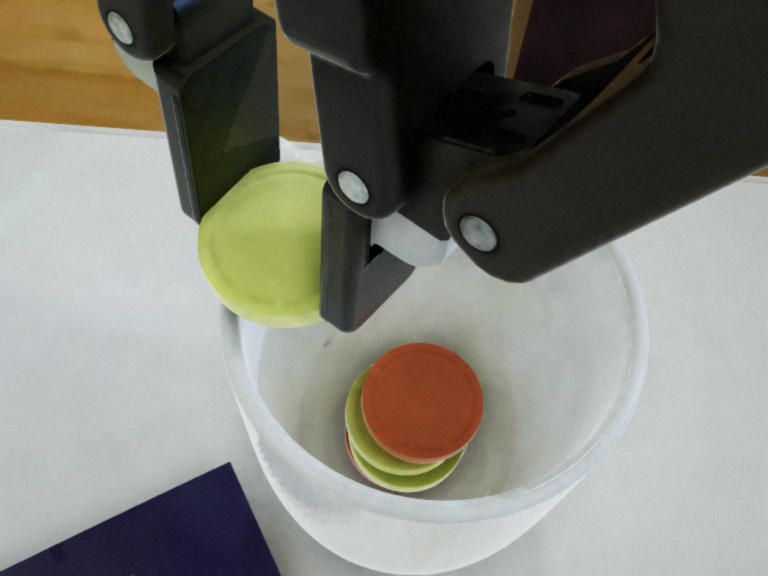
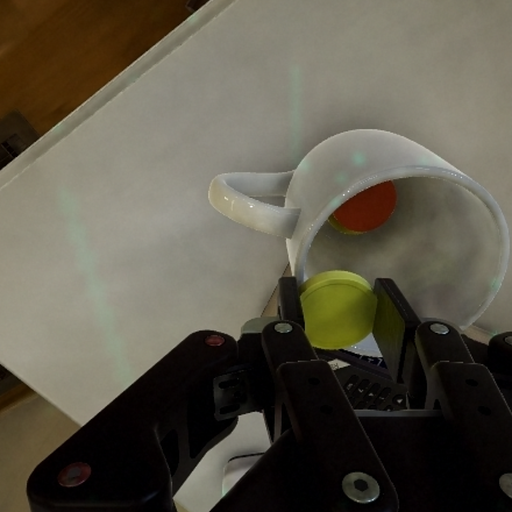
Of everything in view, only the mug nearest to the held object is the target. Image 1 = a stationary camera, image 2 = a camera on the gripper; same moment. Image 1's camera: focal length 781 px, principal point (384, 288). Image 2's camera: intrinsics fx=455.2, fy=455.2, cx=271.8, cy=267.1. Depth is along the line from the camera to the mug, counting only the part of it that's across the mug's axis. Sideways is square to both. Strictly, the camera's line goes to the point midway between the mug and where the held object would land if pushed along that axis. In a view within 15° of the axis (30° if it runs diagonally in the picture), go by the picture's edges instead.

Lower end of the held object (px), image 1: (290, 249)
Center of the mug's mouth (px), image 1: (435, 302)
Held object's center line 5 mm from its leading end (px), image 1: (287, 235)
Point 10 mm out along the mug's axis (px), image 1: (441, 277)
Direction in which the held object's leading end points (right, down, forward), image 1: [0.01, 0.44, 0.90]
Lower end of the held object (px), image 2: (333, 306)
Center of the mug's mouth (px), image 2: (402, 273)
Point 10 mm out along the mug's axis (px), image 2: (410, 286)
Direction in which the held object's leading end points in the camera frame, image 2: [-0.03, -0.51, 0.86]
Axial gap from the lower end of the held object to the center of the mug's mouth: 5.5 mm
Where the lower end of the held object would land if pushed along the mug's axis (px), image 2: (330, 299)
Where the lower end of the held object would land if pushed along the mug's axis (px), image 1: (292, 263)
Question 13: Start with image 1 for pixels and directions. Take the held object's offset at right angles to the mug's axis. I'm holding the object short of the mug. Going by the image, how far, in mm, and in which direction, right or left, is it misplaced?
28.1 mm, left
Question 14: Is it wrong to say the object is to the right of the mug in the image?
Yes
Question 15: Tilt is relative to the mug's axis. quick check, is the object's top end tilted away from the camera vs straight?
no
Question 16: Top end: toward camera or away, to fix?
away
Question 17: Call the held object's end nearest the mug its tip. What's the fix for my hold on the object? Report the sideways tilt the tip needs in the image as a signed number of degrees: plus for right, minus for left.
-3°
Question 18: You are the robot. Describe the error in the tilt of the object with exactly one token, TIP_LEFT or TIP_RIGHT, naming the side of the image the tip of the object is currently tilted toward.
TIP_RIGHT
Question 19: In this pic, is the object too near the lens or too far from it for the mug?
Too far
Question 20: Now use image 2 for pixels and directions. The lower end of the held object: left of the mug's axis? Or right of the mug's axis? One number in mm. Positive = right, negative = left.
-28.8
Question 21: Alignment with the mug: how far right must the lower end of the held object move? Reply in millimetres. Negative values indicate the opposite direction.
28.8
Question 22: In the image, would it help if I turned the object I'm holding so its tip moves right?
No
